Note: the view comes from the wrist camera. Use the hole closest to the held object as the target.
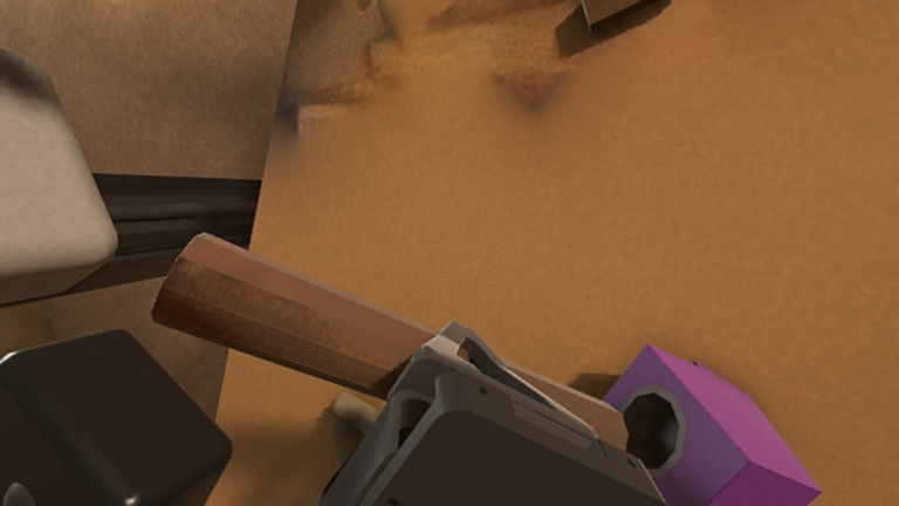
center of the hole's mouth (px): [646, 429]
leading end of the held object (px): [601, 436]
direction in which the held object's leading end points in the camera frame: [0.84, 0.43, 0.34]
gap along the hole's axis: 5 mm
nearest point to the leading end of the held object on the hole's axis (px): [639, 426]
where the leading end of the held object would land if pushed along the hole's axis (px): [608, 439]

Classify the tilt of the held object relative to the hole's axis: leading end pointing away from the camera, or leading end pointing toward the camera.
away

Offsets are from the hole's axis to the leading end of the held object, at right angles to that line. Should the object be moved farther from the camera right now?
No

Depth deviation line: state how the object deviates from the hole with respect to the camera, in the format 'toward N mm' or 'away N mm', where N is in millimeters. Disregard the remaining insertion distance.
away 24 mm

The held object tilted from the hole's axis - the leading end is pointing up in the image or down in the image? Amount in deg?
0 degrees

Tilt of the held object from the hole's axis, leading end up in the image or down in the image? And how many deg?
0 degrees
